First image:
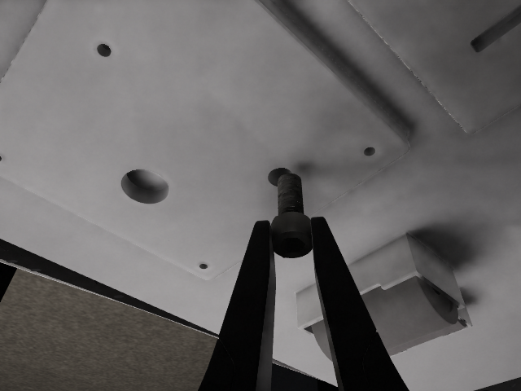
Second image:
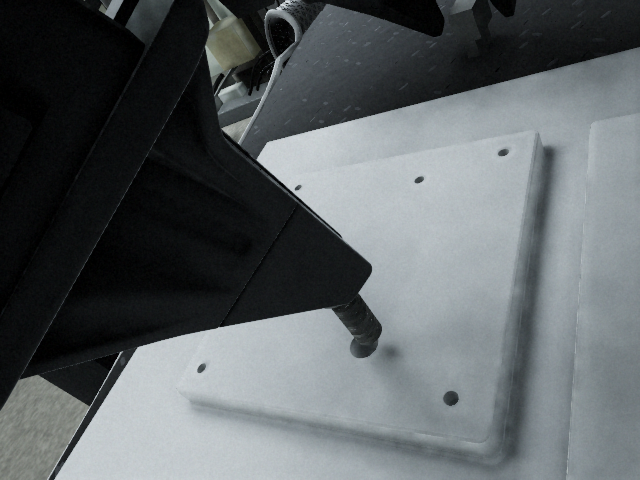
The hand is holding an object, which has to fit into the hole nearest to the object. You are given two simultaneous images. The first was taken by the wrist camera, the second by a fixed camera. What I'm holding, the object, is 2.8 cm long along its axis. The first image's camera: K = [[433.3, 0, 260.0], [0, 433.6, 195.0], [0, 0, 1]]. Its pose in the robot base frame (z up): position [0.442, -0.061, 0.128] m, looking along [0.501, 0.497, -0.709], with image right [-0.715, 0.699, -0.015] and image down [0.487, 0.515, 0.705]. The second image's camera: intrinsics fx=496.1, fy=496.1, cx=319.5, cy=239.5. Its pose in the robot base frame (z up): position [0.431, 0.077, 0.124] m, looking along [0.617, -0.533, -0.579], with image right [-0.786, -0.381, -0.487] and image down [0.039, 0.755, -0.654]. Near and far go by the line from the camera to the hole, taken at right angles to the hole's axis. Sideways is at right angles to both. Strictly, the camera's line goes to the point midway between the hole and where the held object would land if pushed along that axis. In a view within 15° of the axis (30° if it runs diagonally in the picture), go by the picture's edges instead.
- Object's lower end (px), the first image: [289, 181]
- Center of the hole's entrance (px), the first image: [280, 177]
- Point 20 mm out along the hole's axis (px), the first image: [281, 219]
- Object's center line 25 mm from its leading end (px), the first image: [292, 236]
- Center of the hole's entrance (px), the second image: [363, 344]
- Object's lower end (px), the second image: [369, 333]
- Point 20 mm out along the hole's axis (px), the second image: [331, 304]
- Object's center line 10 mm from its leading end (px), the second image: [353, 312]
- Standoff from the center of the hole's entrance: 5.5 mm
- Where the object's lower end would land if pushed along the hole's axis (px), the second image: [377, 343]
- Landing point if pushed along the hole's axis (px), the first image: [288, 170]

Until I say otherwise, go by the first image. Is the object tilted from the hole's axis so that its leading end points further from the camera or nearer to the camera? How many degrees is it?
Further, 1°

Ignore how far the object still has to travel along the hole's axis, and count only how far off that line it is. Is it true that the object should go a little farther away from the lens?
Yes

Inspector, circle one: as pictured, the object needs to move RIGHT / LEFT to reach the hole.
Left

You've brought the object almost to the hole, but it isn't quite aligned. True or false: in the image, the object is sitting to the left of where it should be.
False

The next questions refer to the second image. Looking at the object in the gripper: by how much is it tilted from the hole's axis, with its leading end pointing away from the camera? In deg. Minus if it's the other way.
0

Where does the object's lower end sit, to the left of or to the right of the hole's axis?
Right

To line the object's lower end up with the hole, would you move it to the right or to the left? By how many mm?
Left, 3.2 mm
